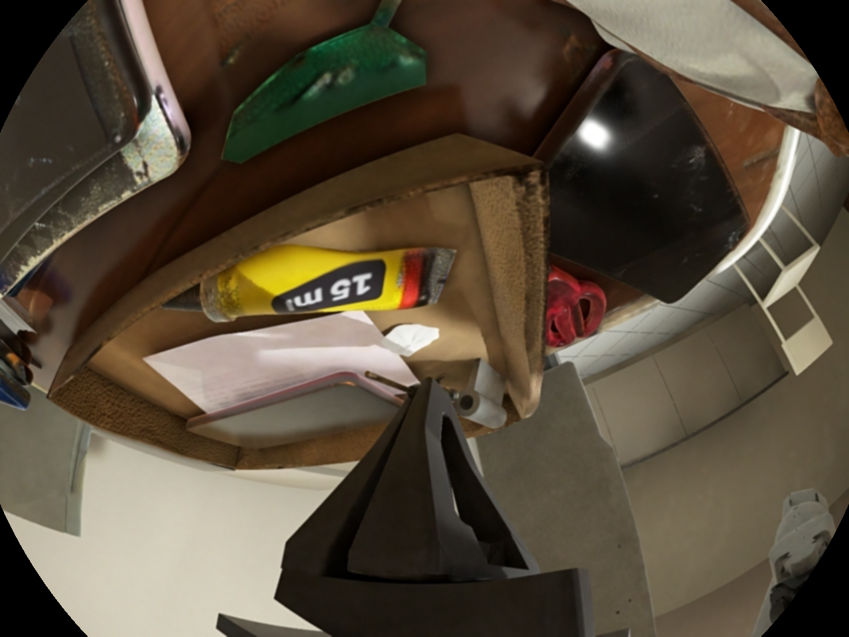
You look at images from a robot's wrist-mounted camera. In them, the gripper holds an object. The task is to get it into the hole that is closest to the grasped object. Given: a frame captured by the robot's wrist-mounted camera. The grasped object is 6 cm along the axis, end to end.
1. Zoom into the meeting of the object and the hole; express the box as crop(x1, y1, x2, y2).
crop(410, 360, 510, 460)
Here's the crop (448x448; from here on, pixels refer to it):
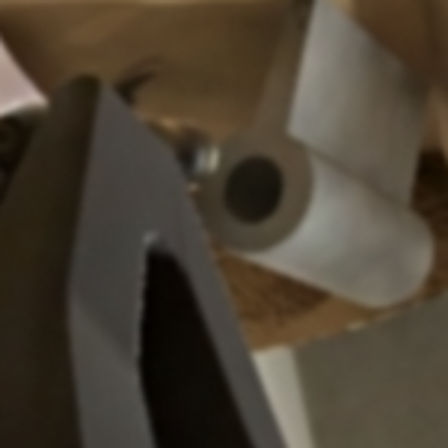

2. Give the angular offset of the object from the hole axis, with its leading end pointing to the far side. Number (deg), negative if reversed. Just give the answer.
8

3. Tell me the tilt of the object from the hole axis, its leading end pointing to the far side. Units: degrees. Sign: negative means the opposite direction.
8

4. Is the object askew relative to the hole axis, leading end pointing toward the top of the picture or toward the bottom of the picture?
up

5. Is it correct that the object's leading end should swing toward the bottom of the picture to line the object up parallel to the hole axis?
yes

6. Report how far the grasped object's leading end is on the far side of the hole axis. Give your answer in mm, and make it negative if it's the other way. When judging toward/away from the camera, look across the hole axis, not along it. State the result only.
-2.2

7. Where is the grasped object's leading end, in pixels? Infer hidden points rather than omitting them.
(189, 155)

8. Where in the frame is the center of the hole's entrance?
(253, 189)

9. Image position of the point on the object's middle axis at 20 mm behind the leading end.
(94, 140)

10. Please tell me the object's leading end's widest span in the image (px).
65

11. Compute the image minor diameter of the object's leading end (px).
58

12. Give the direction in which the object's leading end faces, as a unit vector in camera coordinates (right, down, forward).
[0.49, 0.27, 0.83]

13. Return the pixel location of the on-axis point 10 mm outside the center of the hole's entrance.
(213, 169)

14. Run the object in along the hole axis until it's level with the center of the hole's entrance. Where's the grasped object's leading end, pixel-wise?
(269, 196)

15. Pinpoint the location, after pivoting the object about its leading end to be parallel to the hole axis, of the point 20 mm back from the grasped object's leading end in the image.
(85, 100)

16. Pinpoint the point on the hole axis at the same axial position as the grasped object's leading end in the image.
(172, 148)
